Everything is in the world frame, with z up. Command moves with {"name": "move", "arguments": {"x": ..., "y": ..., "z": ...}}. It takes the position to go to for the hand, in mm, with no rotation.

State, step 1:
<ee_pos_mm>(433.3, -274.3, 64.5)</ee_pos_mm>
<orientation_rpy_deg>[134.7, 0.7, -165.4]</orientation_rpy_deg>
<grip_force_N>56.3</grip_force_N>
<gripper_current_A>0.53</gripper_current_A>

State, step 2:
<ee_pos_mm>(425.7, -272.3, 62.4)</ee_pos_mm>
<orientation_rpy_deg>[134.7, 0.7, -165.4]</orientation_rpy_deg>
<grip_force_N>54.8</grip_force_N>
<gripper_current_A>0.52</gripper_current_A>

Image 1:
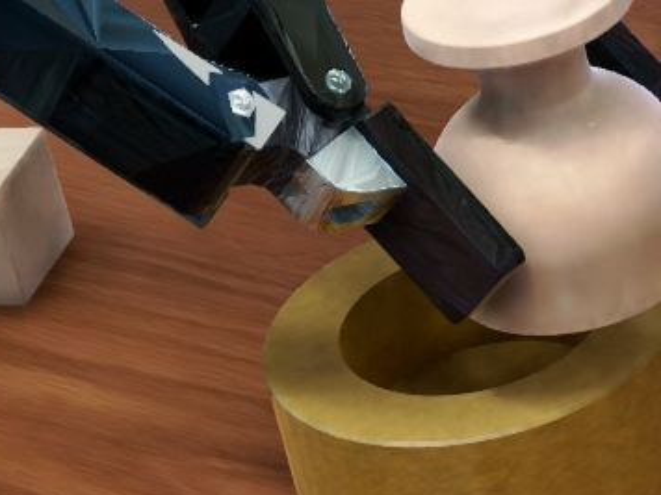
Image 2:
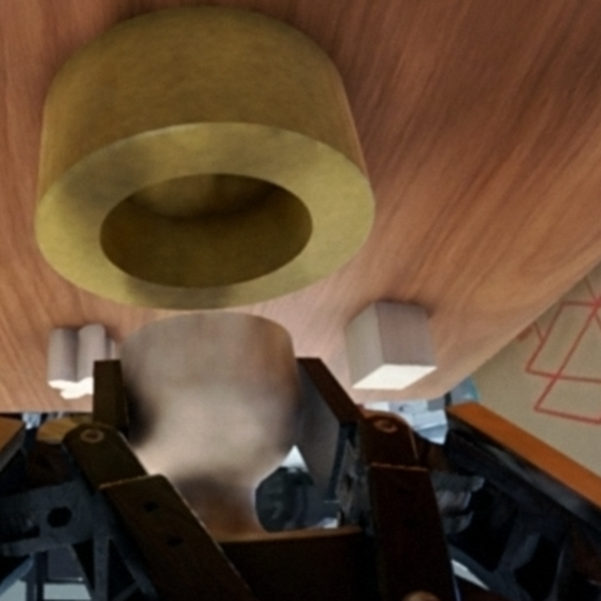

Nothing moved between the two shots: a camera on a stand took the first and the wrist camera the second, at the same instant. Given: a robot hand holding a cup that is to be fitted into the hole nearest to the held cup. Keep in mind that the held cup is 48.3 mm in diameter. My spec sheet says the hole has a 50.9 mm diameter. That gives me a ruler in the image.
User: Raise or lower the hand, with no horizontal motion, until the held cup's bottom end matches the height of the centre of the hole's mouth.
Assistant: {"name": "move", "arguments": {"x": 425.7, "y": -272.3, "z": 45.3}}
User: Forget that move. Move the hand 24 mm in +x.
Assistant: {"name": "move", "arguments": {"x": 449.7, "y": -272.3, "z": 62.4}}
